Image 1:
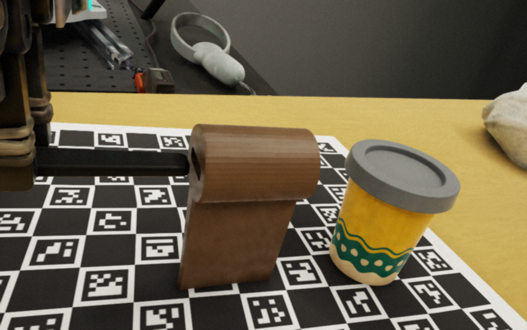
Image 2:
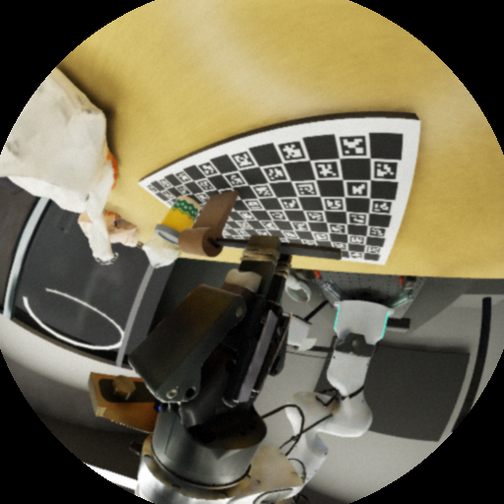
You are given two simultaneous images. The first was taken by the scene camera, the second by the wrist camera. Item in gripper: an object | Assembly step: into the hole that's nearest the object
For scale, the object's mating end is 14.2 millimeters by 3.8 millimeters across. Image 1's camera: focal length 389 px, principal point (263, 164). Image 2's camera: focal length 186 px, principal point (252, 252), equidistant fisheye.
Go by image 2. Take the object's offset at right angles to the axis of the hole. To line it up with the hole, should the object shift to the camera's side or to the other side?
the camera's side
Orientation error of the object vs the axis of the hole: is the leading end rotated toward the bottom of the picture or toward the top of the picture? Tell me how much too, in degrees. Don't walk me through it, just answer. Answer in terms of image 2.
up, 1 deg
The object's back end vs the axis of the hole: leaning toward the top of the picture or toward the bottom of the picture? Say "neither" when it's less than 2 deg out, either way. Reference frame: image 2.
neither
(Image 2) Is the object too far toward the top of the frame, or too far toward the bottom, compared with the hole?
Too far toward the top
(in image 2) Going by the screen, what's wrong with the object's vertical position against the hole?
It's high
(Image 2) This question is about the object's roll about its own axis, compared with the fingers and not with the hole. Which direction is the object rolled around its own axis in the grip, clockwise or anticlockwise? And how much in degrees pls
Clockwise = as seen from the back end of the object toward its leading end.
anticlockwise, 6 deg
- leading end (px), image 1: (188, 164)
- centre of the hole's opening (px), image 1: (195, 163)
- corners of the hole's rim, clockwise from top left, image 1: (192, 145), (201, 169), (199, 182), (190, 157)
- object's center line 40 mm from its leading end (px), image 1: (57, 161)
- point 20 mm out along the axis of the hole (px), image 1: (132, 163)
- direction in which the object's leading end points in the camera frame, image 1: [0.92, 0.02, 0.39]
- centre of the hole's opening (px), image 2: (213, 242)
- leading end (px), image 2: (218, 242)
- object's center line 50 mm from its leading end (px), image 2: (265, 246)
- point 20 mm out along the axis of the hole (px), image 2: (229, 243)
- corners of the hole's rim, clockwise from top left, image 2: (208, 235), (220, 244), (217, 249), (206, 240)
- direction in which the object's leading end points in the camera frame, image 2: [-0.79, -0.10, 0.61]
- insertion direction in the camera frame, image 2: [-0.79, -0.08, 0.61]
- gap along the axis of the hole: 1.4 mm
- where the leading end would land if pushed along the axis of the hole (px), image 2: (217, 241)
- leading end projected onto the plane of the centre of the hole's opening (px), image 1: (192, 164)
